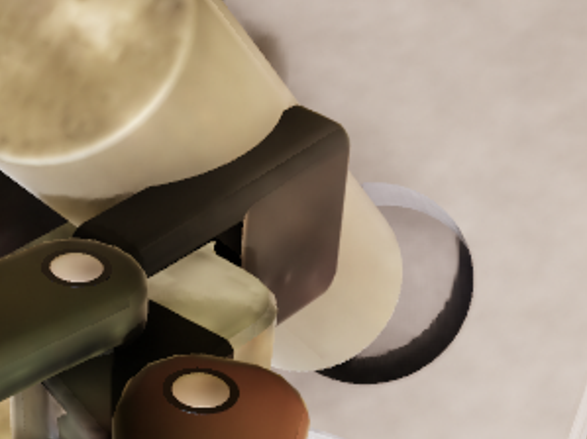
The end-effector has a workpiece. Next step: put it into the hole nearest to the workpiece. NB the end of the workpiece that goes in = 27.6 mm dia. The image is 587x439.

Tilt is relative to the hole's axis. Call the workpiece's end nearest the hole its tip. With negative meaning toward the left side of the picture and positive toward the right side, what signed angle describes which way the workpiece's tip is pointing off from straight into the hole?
+5°

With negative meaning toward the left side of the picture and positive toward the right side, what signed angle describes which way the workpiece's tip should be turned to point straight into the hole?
-5°

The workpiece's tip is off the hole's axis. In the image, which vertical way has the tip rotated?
Down

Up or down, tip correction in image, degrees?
Up 2°

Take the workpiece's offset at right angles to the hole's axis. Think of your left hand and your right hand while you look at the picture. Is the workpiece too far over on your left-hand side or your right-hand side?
It's too far over on the left-hand side.

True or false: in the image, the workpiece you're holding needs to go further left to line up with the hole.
False
